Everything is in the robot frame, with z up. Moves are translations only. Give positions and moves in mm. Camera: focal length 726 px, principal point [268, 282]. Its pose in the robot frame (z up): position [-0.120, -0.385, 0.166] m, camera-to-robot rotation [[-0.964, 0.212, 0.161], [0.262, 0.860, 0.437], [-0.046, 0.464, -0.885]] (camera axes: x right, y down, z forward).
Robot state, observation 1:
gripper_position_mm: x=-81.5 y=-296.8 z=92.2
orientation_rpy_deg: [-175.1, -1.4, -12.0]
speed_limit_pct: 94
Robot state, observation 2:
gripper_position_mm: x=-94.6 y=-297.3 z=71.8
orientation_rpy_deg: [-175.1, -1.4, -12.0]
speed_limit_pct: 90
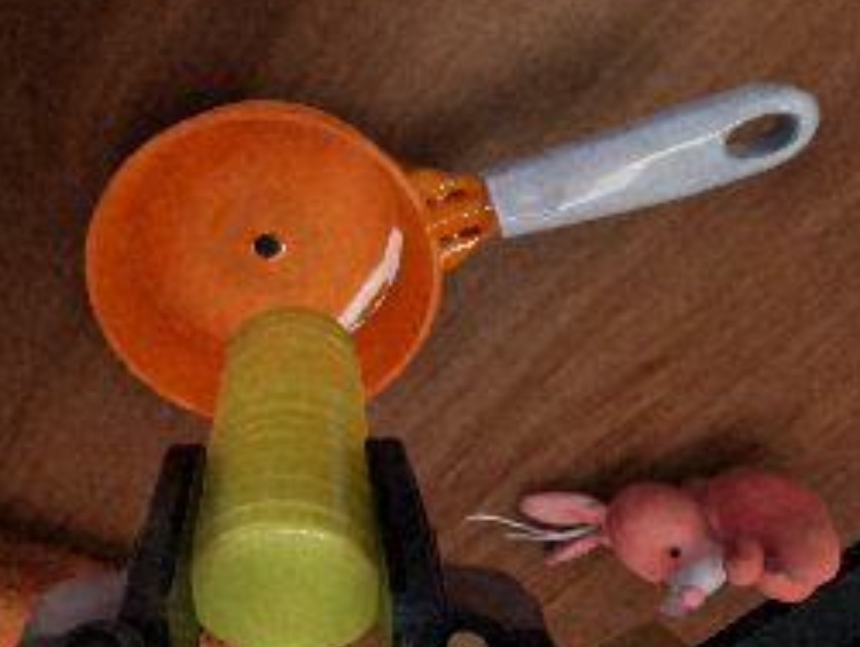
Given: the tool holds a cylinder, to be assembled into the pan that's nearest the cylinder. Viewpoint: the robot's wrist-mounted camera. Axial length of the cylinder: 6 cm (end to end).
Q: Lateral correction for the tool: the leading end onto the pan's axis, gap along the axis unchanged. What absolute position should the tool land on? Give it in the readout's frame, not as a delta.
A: x=-87.7 y=-303.1 z=71.8

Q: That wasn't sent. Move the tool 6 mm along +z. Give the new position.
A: x=-94.6 y=-297.3 z=77.8

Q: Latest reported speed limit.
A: 90%

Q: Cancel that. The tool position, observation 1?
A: x=-81.5 y=-296.8 z=92.2
